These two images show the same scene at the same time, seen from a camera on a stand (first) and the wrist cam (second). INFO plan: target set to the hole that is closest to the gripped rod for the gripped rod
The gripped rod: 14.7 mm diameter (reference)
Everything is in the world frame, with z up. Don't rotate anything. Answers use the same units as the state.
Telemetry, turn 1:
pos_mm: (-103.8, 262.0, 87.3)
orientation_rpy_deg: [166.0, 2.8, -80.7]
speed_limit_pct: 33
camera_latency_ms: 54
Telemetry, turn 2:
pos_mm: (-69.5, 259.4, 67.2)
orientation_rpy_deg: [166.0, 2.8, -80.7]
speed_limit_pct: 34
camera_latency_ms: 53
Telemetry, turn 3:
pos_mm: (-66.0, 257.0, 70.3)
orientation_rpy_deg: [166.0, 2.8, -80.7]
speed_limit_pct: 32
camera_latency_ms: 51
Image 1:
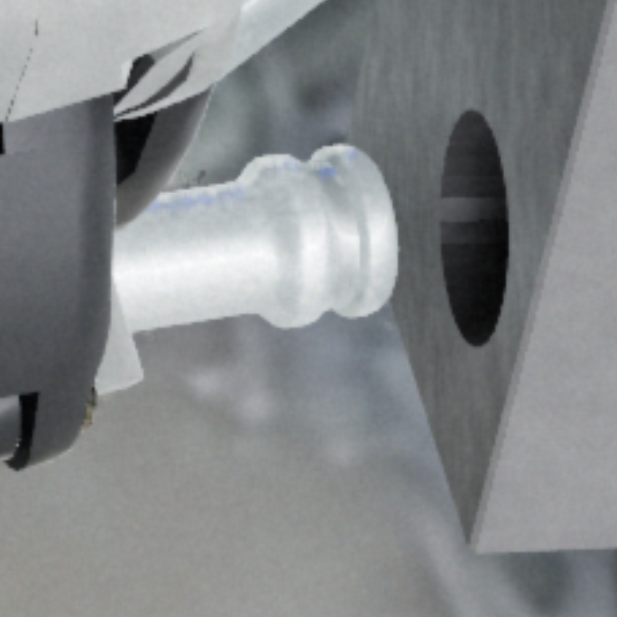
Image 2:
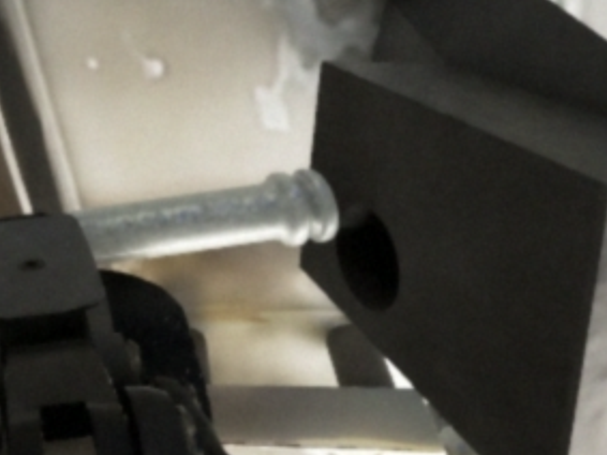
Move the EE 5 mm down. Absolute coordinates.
(-66.0, 257.0, 65.3)

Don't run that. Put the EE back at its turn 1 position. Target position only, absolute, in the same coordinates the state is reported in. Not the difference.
(-103.8, 262.0, 87.3)
